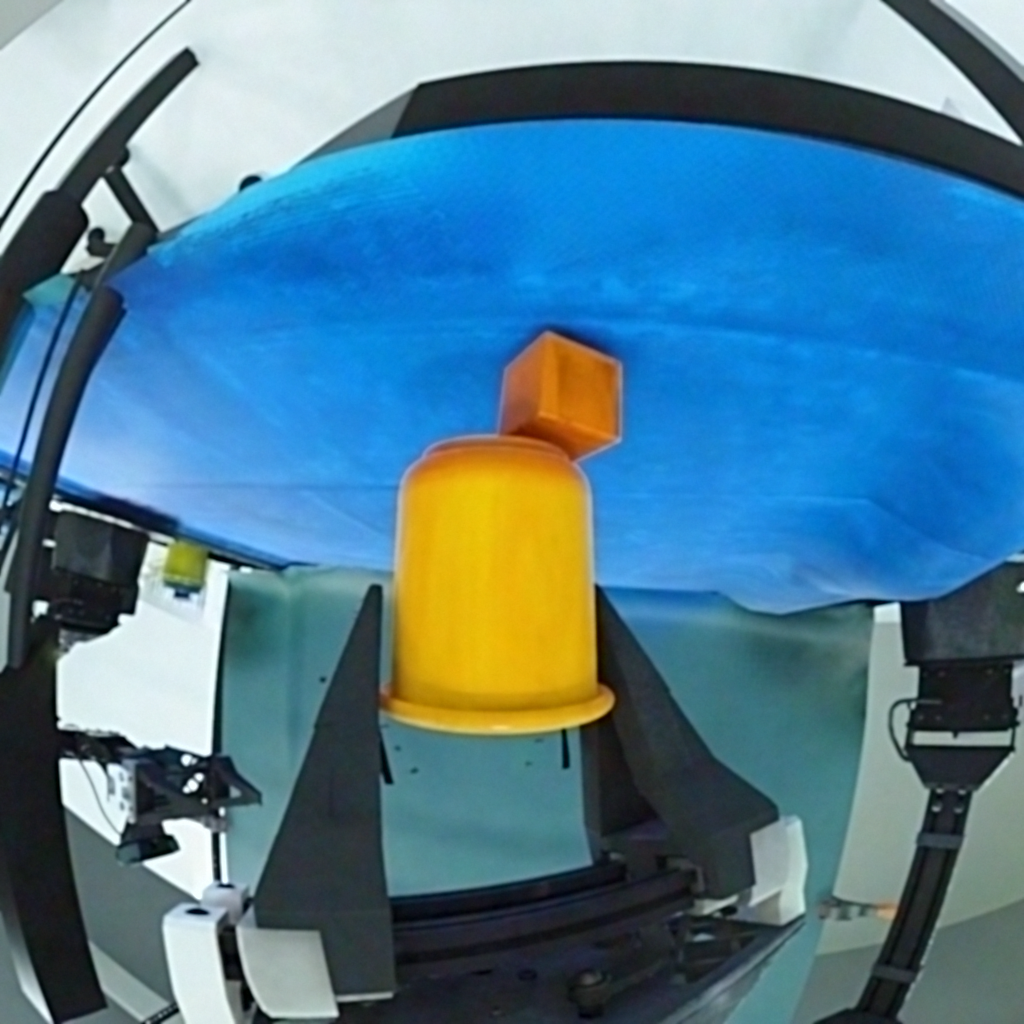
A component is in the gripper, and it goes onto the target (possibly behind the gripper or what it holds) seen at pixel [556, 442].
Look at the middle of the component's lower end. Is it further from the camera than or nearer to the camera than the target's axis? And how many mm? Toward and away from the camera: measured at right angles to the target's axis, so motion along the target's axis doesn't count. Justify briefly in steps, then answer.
Leading end at [495, 458], target at [556, 442]
Gap along the axis ≈ 7.0 mm
Pushed straight on, it lands at [498, 434]
Its miss has a component of 3.1 px nearer to the camera
Scale that way ≈ 1.44 px/mm
Offset = 3.1 / 1.44 = 2.2 mm
Final answer: Nearer, 2.2 mm

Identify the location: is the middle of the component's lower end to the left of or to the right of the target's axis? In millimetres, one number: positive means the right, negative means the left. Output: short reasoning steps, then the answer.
Leading end at [495, 458], target at [556, 442]
Gap along the axis ≈ 7.0 mm
Pushed straight on, it lands at [498, 434]
Its miss has a component of 59.0 px to the left
Scale that way ≈ 3.7 px/mm
Offset = 59.0 / 3.7 = 15.9 mm
Final answer: -15.9

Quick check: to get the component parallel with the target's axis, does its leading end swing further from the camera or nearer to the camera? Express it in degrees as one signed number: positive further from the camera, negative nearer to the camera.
4

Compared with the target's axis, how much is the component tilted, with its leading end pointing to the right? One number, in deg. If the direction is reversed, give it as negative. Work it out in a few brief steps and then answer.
Leading end at [495, 458]
50 mm back along its center line: [493, 651]
If it were straight, that would be at [475, 651]
The difference has a component of 17.5 px to the right
At about 4.02 px/mm, that's 17.5 / 4.02 = 4.4 mm
Its back end leans asin(4.4 / 50) = 5° that way, so its leading end points to the left
Final answer: -5
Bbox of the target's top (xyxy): [494, 413, 622, 465]
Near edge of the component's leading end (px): [493, 435]
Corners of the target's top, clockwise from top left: [494, 444], [539, 413], [622, 441], [570, 465]
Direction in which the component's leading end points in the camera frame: [0.01, -0.98, 0.17]
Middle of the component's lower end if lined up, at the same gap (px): [555, 466]
